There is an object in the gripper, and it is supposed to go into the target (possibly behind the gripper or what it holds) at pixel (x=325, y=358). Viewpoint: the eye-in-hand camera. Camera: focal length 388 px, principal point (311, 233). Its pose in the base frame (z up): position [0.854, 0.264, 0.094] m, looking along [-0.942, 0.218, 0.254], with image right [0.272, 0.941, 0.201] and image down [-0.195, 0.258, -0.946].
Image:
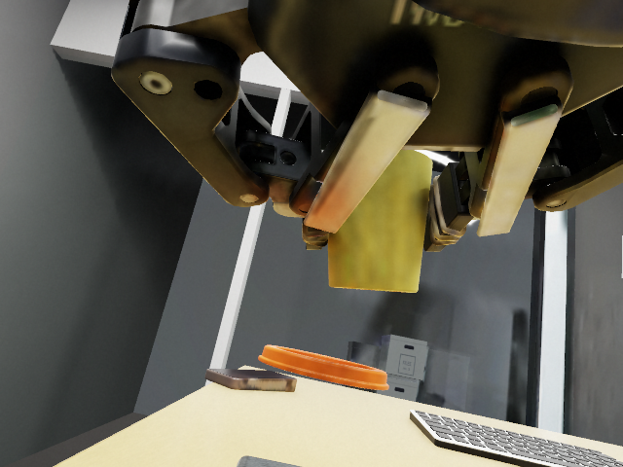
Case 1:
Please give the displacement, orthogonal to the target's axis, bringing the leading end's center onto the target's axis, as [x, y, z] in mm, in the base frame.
[-5.6, -12.7, 0.0]
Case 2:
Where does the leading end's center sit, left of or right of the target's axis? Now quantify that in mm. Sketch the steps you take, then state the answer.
Leading end at (372, 289), target at (325, 358)
Gap along the axis ≈ 30.5 mm
Pushed straight in, it lands at (360, 366)
Its miss has a component of 35.3 px right
Scale that way ≈ 2.55 px/mm
Offset = 35.3 / 2.55 = 13.8 mm
Answer: Right, 13.8 mm
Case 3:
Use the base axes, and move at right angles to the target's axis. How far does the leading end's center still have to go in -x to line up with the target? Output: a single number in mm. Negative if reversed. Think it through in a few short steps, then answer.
Move right ≈ -13.9 mm, along [0.36, 0.93, 0.00]
Move away from the camera ≈ 0.7 mm, along [-0.93, 0.36, 0.00]
x: -13.9 × 0.36 + 0.7 × -0.93 = -5.7 mm
Answer: 5.7
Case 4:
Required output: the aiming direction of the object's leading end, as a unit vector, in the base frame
[-0.08, 0.16, -0.98]
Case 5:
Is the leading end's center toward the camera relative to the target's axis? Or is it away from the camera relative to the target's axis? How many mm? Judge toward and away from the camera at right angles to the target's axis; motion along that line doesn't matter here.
Hard to tell from this view: probably between 18.0 mm toward and 9.0 mm away. I'd look again from closer, or from another side.
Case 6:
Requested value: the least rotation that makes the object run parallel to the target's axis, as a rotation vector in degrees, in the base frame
[-9, -4, 0]
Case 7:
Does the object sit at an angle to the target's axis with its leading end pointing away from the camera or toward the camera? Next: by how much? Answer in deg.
Away, 7 deg
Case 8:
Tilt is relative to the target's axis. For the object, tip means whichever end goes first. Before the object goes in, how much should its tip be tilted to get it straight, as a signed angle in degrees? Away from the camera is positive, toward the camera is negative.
-7°
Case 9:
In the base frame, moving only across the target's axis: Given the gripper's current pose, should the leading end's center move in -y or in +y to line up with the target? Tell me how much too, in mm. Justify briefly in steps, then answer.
Move right ≈ -13.9 mm, along [0.36, 0.93, 0.00]
Move away from the camera ≈ 0.7 mm, along [-0.93, 0.36, 0.00]
y: -13.9 × 0.93 + 0.7 × 0.36 = -12.7 mm
Answer: -y, 12.7 mm
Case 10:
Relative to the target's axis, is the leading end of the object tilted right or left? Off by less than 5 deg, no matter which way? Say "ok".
Right
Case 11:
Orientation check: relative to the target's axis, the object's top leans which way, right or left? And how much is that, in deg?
Left, 7 deg
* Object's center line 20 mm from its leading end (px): (374, 241)
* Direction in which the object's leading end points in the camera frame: [-0.07, 0.99, -0.14]
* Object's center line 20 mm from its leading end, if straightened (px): (380, 243)
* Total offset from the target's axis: 13.9 mm
